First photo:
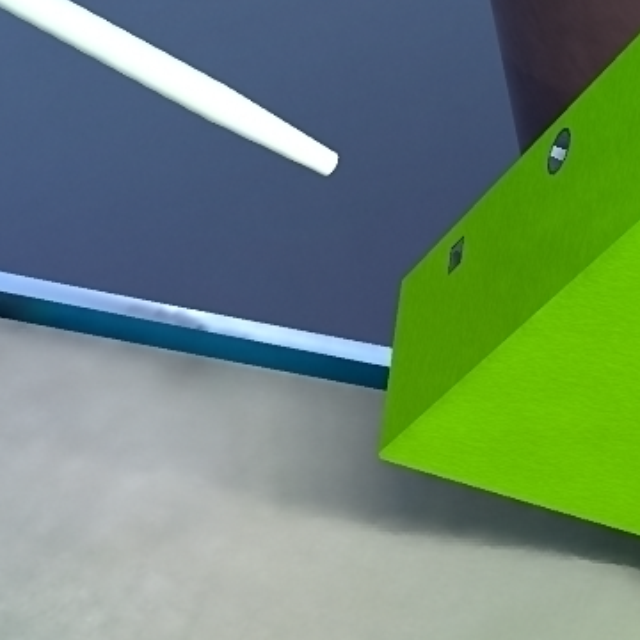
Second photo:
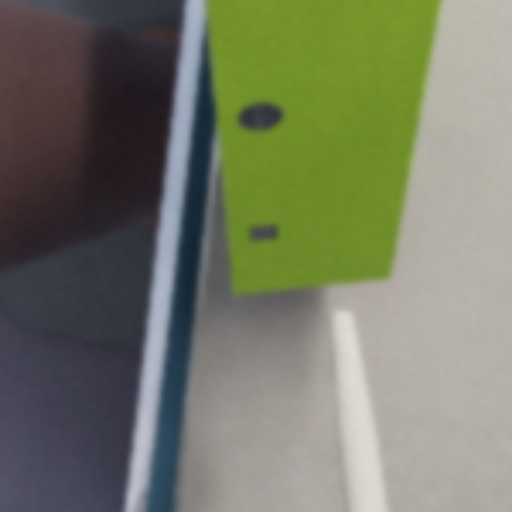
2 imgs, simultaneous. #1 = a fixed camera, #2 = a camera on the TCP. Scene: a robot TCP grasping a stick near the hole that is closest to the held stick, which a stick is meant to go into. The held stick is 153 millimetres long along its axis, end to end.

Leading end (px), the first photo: (333, 165)
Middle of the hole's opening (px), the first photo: (558, 151)
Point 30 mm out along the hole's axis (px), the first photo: (349, 80)
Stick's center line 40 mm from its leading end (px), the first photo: (70, 22)
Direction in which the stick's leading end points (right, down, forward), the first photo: [0.81, 0.44, 0.39]
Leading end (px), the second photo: (340, 315)
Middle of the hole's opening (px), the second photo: (260, 117)
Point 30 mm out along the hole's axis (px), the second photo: (285, 308)
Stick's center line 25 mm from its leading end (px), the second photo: (363, 489)
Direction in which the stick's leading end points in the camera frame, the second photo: [-0.04, -0.65, 0.76]
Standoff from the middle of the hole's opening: 28 mm
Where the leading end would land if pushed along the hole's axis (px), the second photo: (312, 146)
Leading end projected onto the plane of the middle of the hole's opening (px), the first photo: (525, 228)
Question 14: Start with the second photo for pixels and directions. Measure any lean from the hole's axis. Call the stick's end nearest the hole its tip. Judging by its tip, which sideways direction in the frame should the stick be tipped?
Left
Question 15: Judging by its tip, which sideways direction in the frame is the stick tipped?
Right
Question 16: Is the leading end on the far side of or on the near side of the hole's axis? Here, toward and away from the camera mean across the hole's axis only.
Far side
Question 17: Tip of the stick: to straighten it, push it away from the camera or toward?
Toward
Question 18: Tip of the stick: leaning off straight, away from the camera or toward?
Away
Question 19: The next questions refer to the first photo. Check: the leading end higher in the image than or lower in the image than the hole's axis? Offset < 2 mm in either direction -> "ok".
Lower
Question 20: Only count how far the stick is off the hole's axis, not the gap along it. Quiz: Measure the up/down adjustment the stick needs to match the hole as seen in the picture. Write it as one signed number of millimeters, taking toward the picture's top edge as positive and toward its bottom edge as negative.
+11 mm
